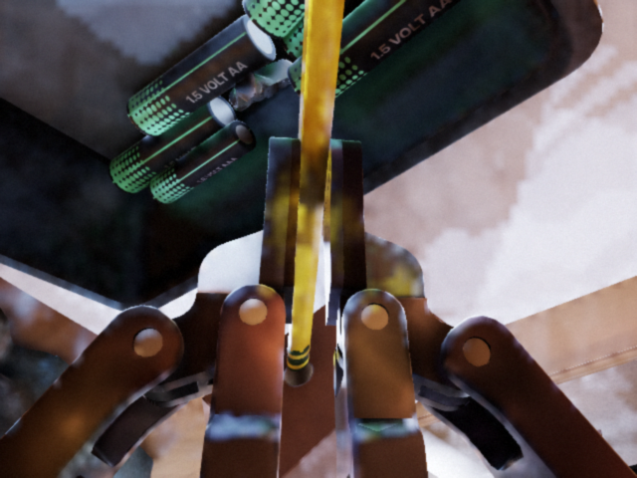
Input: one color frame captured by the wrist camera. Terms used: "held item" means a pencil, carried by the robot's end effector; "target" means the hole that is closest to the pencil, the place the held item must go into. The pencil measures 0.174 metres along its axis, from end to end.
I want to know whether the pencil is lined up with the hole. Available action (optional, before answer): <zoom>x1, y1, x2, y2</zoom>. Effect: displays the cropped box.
<zoom>250, 290, 350, 390</zoom>
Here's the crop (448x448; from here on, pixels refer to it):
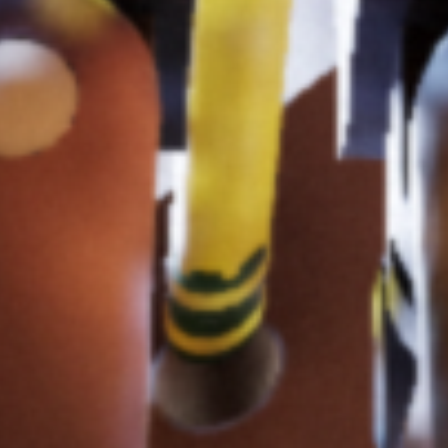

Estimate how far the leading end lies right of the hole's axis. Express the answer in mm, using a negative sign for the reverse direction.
-0.2

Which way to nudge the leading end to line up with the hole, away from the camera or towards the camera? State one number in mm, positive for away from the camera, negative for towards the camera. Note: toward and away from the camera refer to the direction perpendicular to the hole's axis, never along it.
-1.9

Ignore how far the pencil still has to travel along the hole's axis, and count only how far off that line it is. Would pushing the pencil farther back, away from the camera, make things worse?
Yes

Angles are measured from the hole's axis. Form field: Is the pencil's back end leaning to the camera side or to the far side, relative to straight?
The back end leans 3° to the camera side.

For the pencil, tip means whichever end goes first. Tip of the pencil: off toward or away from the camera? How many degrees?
Away, 3°
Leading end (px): (216, 332)
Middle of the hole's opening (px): (217, 371)
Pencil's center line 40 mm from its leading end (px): (239, 32)
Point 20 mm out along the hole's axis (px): (226, 225)
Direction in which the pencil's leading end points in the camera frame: [-0.06, 0.66, 0.75]
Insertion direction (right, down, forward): [-0.06, 0.69, 0.72]
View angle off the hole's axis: 31°
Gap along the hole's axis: 2.6 mm
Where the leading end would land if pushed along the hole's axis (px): (215, 350)
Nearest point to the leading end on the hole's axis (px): (218, 353)
